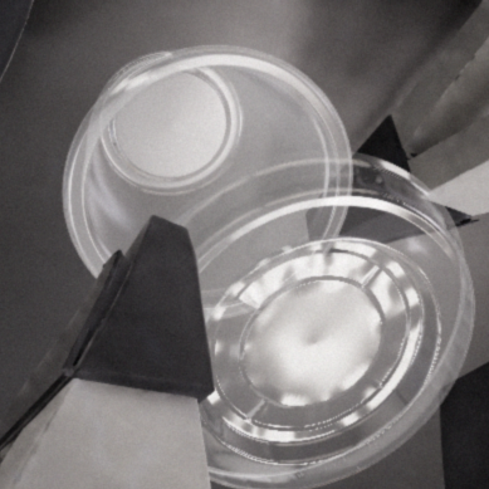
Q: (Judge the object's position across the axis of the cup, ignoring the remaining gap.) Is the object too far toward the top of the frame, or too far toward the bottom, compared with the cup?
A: Too far toward the bottom
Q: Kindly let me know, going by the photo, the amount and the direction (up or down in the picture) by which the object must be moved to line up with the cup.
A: Up, 8.2 mm
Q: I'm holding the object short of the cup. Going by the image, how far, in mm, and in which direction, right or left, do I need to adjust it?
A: 3.6 mm, left
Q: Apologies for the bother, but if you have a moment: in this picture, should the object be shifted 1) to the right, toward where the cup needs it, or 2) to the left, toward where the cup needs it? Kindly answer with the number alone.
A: 2
